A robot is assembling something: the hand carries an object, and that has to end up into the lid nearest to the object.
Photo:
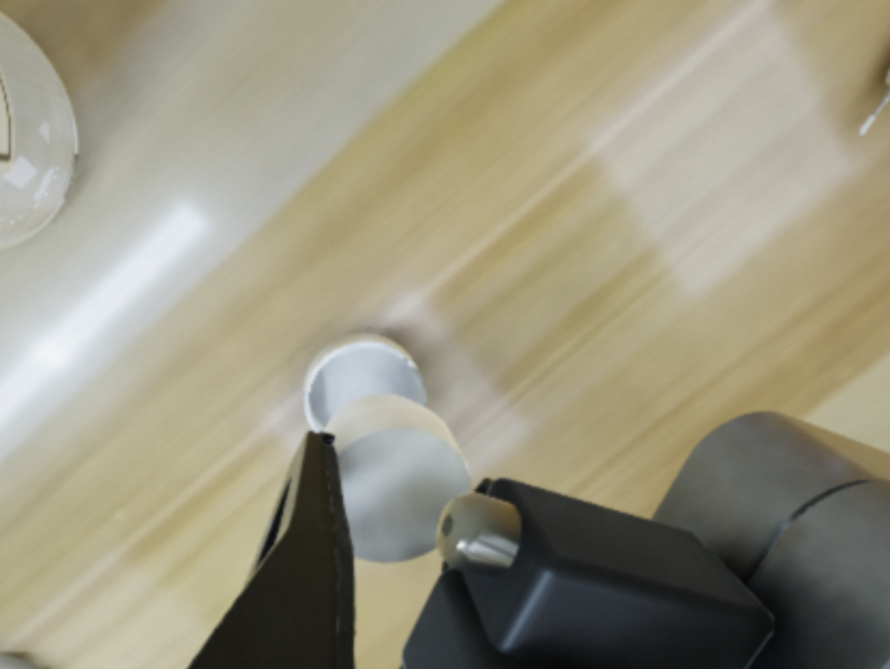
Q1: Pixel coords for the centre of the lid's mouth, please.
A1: (365,401)
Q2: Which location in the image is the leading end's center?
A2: (379,448)
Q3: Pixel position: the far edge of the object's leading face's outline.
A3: (394,497)
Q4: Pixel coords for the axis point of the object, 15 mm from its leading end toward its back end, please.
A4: (388,479)
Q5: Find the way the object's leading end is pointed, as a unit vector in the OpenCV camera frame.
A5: [-0.17, -0.42, 0.89]
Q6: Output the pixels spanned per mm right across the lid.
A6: 3.6
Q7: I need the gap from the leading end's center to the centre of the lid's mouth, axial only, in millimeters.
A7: 27.6
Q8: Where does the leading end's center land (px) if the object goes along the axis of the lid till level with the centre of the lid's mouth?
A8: (367,410)
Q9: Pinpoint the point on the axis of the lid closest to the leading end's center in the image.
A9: (377,438)
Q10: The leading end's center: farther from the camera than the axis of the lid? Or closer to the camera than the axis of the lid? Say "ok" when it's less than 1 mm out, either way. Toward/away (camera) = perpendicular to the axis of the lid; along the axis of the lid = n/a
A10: Farther
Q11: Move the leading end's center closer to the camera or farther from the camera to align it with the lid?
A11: Closer
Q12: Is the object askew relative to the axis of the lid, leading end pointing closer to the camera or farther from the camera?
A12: Closer
